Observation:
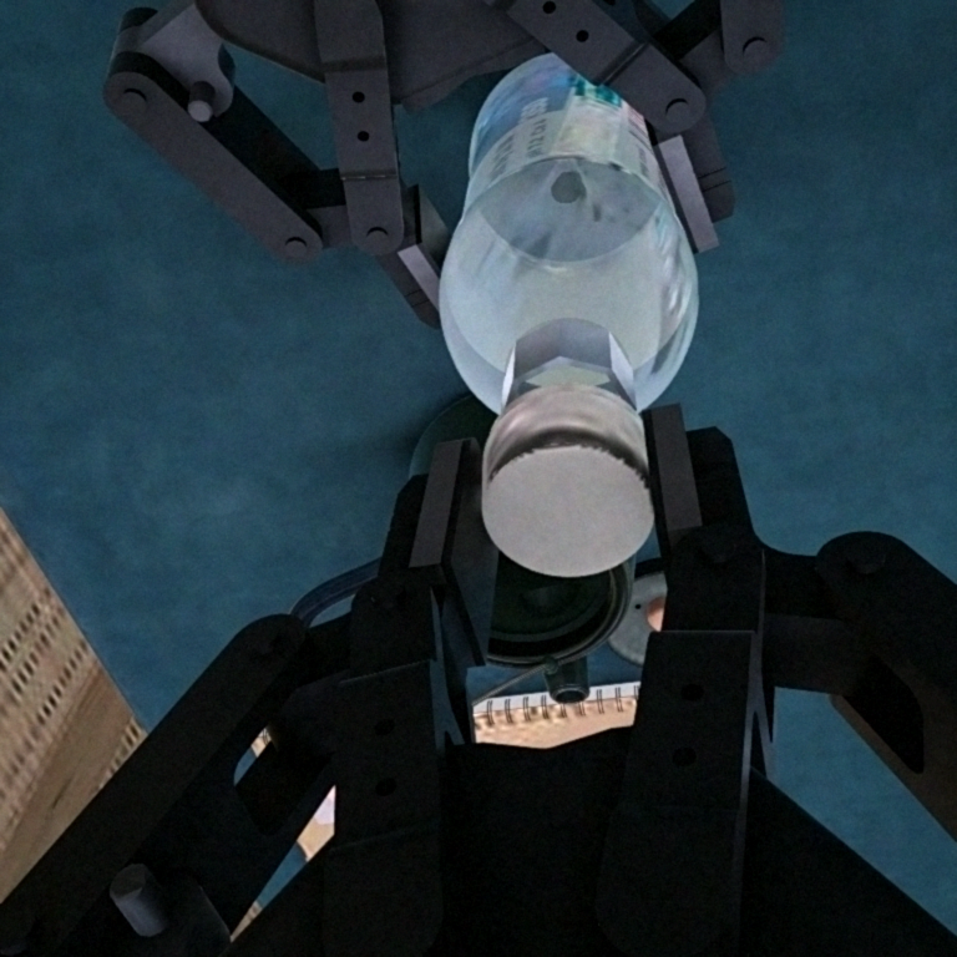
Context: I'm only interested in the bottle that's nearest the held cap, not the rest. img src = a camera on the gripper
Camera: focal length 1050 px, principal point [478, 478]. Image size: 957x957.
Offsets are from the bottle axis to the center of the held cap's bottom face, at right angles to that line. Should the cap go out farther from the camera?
No

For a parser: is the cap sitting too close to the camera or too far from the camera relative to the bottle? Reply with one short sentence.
It is too far from the camera.

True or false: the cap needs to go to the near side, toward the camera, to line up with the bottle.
True
